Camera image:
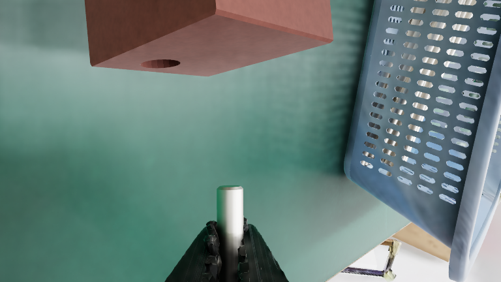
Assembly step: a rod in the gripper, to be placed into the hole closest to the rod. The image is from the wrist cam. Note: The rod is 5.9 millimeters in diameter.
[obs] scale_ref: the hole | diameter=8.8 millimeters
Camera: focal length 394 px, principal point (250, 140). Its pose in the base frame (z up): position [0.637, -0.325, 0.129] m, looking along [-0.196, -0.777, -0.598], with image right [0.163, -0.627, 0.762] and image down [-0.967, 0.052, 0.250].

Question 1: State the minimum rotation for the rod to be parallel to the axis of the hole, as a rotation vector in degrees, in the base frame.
[1, 3, 3]
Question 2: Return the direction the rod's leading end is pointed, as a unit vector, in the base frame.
[0.96, -0.06, -0.27]
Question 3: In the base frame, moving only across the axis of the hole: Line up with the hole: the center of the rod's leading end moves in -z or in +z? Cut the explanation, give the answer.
-z
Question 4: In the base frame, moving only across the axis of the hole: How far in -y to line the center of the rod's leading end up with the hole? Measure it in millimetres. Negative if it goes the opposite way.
-8.8
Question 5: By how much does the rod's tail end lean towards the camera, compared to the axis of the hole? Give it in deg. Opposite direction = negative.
0
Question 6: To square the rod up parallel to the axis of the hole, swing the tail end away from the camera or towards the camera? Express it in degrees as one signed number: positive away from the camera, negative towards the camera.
0
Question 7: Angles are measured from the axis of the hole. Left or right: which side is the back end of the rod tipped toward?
Left
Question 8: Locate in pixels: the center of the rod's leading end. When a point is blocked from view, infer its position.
(229, 186)
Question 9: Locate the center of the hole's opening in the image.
(160, 64)
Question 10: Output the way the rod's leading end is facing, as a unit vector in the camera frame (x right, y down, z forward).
[-0.01, -1.00, 0.02]
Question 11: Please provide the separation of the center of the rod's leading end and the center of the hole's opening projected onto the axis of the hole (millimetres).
28.9 mm
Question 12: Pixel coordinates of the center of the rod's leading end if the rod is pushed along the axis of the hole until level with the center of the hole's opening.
(218, 59)
